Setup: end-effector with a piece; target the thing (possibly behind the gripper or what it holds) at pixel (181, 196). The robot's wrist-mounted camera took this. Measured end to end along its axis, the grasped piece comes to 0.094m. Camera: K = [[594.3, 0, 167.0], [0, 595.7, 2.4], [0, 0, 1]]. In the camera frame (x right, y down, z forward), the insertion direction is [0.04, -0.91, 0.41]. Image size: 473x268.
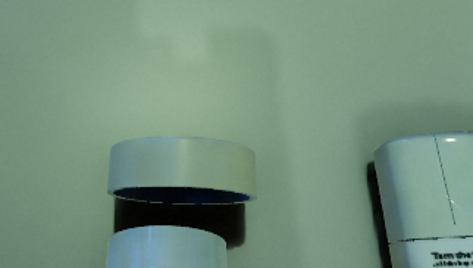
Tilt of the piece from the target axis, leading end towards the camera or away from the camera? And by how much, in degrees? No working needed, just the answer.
Away, 13°
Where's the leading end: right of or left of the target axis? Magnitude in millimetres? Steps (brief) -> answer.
Leading end at (167, 244), target at (181, 196)
Gap along the axis ≈ 11.7 mm
Pushed straight in, it lands at (168, 197)
Its miss has a component of 12.7 px left
Scale that way ≈ 3.75 px/mm
Offset = 12.7 / 3.75 = 3.4 mm
Answer: Left, 3.4 mm
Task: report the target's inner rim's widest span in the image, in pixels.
137 px
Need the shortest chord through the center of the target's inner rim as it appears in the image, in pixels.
16 px
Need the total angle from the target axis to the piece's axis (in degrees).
13°
